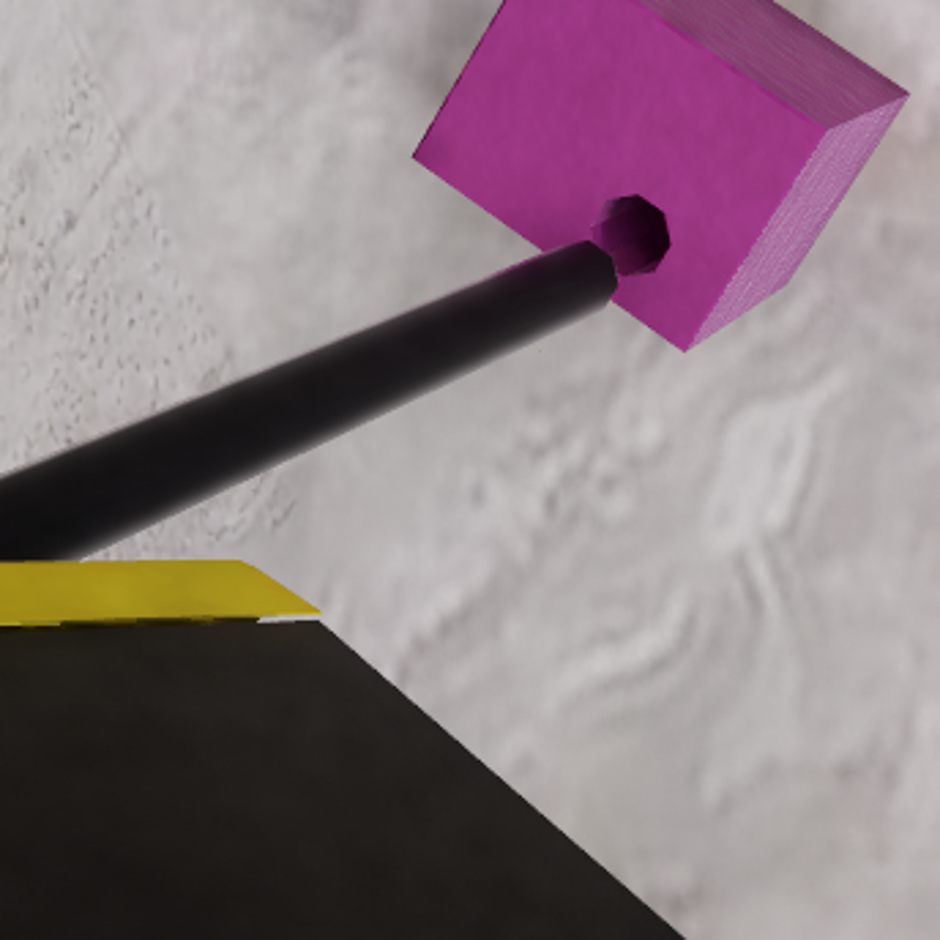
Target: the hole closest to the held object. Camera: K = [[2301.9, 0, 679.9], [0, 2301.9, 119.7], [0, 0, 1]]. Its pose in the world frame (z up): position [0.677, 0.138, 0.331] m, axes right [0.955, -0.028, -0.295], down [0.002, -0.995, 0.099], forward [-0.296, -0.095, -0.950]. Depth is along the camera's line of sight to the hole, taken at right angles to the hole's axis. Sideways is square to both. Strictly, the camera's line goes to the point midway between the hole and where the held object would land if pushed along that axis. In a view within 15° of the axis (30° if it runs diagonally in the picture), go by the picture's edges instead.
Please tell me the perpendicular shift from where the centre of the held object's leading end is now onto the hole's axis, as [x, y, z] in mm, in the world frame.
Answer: [1.1, 2.7, 0.0]

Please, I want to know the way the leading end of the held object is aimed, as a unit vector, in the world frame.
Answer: [0.13, 0.04, -0.99]

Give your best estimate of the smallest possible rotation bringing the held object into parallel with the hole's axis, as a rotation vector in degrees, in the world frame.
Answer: [-2, 7, 0]

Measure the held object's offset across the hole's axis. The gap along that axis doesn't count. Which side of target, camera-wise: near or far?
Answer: Far.

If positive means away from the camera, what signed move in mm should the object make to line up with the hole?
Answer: -2.1 mm

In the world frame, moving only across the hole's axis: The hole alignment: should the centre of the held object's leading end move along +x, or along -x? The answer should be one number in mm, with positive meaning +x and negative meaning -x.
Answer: 1.1

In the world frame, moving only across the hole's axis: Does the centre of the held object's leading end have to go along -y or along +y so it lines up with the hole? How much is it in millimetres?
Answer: 2.7 mm +y

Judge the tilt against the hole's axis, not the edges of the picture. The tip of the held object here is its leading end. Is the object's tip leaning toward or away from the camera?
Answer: It's leaning toward the camera.

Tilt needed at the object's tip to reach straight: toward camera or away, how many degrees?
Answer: Away, 8°

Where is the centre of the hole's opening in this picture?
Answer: [630, 235]

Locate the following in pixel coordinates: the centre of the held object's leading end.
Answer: [591, 273]

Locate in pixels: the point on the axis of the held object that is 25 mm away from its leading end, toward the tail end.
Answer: [483, 321]

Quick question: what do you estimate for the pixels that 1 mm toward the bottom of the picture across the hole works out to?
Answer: 8.5

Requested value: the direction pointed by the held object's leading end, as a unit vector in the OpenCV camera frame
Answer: [0.41, -0.14, 0.90]

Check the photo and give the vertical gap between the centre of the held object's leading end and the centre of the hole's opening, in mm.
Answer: 11.1

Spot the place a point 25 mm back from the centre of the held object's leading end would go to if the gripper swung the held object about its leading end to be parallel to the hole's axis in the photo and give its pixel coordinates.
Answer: [510, 313]

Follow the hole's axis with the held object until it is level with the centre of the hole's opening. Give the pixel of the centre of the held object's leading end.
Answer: [622, 258]

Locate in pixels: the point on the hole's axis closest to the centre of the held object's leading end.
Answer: [599, 250]
